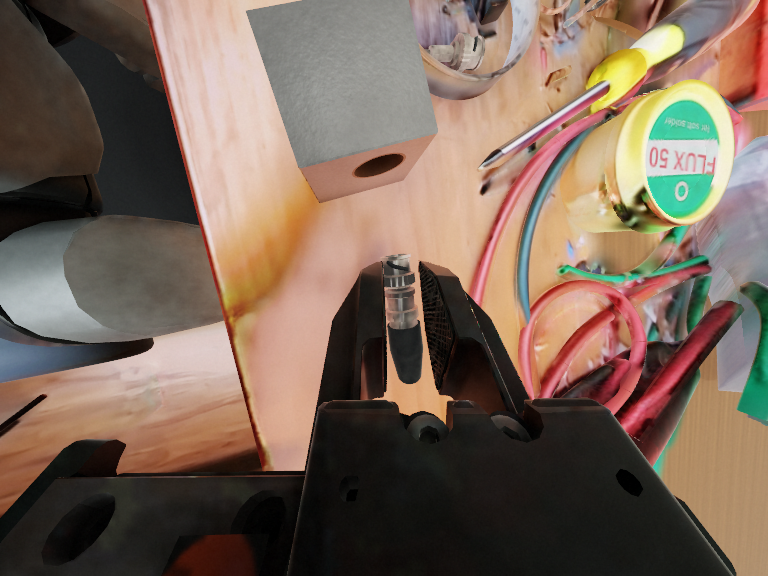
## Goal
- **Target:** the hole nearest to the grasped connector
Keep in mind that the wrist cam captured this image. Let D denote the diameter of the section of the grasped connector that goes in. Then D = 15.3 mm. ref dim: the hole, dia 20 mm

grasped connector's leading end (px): [395, 255]
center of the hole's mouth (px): [378, 166]
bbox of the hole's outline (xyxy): [354, 154, 403, 177]
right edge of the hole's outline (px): [403, 158]
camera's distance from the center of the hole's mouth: 10.2 cm
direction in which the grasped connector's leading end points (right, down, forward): [-0.13, -0.97, -0.20]
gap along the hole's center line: 35.1 mm
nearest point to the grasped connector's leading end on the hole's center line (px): [402, 253]
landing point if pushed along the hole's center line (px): [371, 171]
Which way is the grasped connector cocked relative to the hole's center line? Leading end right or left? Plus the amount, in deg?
9 deg right
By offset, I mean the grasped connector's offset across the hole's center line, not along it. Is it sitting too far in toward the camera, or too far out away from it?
Too far out away from it
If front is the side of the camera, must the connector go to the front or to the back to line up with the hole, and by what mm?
To the front, 2.7 mm.
